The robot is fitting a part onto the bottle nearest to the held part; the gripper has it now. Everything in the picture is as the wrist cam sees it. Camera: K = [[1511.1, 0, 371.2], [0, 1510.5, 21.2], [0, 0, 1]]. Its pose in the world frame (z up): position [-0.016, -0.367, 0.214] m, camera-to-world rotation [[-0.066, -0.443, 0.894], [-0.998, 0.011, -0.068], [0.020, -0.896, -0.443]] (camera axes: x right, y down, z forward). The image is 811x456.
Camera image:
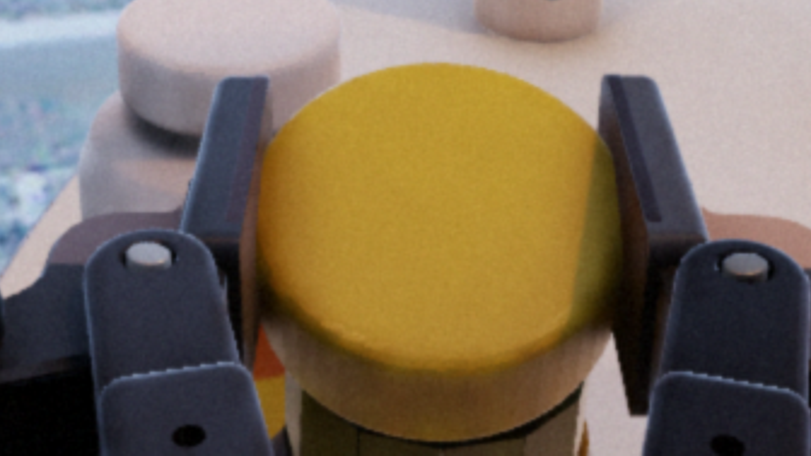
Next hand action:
Tilt the part's top 20° away from the camera, pivoting on its lower end. Then push it straight on.
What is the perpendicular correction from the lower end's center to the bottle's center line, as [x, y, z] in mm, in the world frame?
[-0.4, -0.6, 0.0]
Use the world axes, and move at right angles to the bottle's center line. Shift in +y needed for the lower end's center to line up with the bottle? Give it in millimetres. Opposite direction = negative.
-0.6
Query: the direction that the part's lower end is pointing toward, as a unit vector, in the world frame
[0.34, -0.05, -0.94]
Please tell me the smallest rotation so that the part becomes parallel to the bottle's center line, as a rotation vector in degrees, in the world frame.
[3, 20, 0]
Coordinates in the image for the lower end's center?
(435, 282)
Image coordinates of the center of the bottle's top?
(438, 342)
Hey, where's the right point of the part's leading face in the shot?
(616, 293)
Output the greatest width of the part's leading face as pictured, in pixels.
360
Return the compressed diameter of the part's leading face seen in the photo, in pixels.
301
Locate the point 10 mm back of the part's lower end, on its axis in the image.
(437, 231)
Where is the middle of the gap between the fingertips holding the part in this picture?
(433, 143)
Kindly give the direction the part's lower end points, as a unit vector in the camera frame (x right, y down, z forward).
[0.00, 0.69, 0.72]
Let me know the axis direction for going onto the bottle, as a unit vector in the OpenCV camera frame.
[-0.02, 0.90, 0.44]
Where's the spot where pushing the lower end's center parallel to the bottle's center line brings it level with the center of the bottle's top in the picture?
(432, 340)
